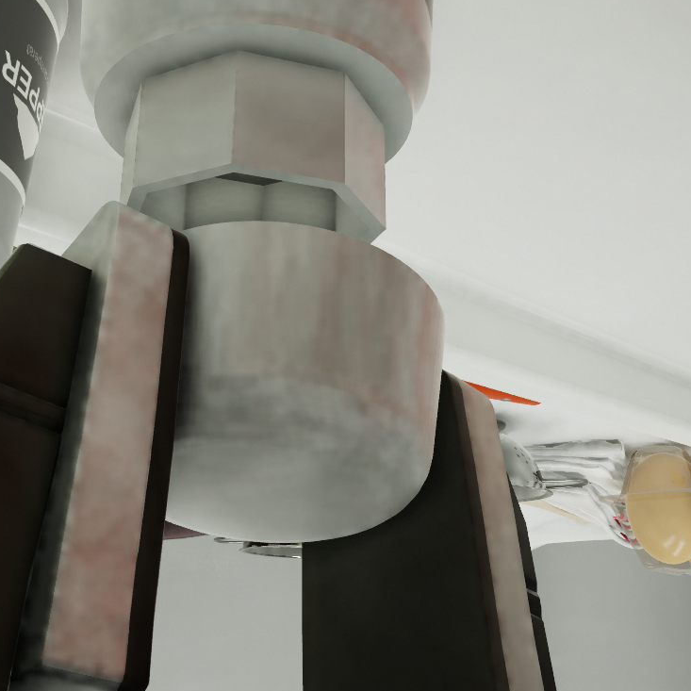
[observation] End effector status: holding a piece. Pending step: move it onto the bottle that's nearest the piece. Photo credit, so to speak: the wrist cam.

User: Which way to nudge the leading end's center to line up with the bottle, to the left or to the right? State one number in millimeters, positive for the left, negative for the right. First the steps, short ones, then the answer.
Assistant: Leading end at [270, 334], bottle at [248, 231]
Gap along the axis ≈ 10.5 mm
Pushed straight on, it lands at [273, 232]
Its miss has a component of 24.8 px to the right
Scale that way ≈ 10.2 px/mm
Offset = 24.8 / 10.2 = 2.4 mm
So: 2.4

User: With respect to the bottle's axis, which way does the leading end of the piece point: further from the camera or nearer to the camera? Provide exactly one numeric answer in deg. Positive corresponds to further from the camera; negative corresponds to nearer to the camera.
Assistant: 15

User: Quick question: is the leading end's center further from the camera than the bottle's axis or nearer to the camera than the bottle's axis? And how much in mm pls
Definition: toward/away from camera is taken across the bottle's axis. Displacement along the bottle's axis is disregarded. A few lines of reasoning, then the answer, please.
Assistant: Leading end at [270, 334], bottle at [248, 231]
Gap along the axis ≈ 10.5 mm
Pushed straight on, it lands at [273, 232]
Its miss has a component of 0.6 px further from the camera
Scale that way ≈ 4.35 px/mm
Offset = 0.6 / 4.35 = 0.1 mm
So: 0.1 mm further

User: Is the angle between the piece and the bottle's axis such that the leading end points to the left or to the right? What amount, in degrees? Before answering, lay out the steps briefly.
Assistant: Leading end at [270, 334]
10 mm back along its center line: [262, 429]
If it were straight, that would be at [267, 439]
The difference has a component of 5.6 px to the left
At about 11.25 px/mm, that's 5.6 / 11.25 = 0.5 mm
Its rear end leans asin(0.5 / 10) = 3° that way, so its leading end points to the right
So: 3° right
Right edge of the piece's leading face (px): [442, 347]
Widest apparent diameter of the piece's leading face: 346 px
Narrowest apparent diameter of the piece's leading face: 193 px
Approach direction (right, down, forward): [0.04, -0.94, 0.33]
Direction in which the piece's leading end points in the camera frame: [0.09, -0.82, 0.56]
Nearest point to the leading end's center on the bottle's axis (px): [244, 332]
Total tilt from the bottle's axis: 15°
